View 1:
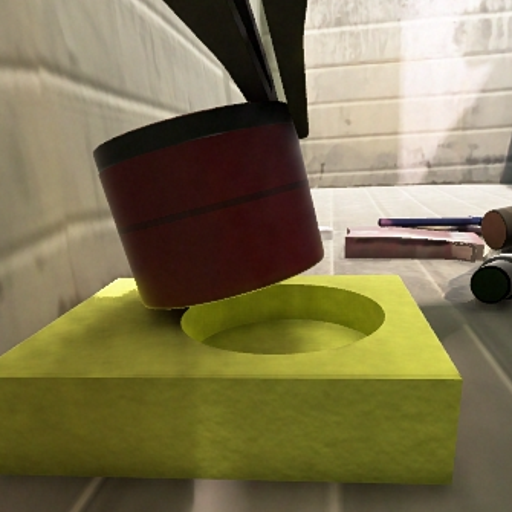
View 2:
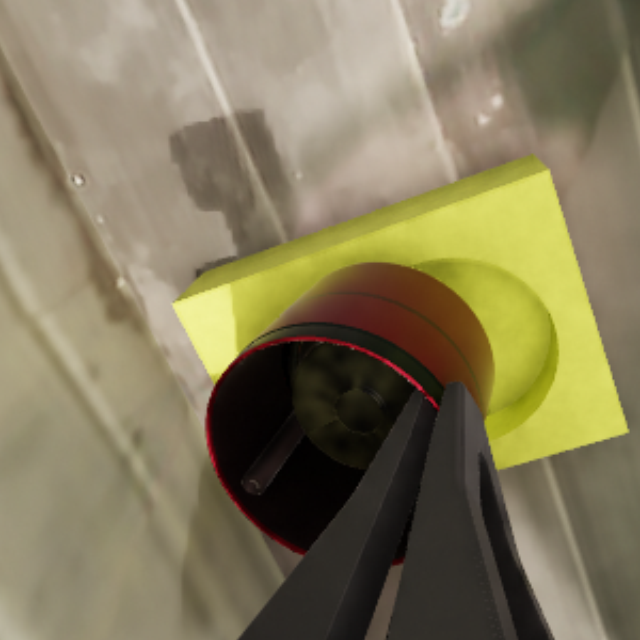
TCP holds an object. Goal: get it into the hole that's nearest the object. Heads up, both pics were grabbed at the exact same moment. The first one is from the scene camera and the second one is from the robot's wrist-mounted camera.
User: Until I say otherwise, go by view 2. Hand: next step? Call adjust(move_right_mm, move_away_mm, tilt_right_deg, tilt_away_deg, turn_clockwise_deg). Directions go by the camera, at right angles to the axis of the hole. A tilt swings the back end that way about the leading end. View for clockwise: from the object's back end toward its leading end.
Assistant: adjust(20.1, 2.8, 13, -2, 0)
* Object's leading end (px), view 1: (235, 278)
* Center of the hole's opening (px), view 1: (282, 312)
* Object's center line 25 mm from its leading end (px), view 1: (215, 208)
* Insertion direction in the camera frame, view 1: [0.03, 0.94, 0.33]
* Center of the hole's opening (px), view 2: (452, 357)
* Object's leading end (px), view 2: (389, 360)
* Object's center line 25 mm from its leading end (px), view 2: (363, 403)
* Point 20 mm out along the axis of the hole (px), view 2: (454, 388)
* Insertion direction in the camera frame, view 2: [0.03, -0.33, 0.94]
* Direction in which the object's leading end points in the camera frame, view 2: [0.25, -0.34, 0.91]
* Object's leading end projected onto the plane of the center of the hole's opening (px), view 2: (391, 347)
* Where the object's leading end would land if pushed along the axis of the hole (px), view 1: (236, 303)
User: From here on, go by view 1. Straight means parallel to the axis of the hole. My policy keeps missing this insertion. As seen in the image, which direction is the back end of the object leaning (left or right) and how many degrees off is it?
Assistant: Left, 12 degrees
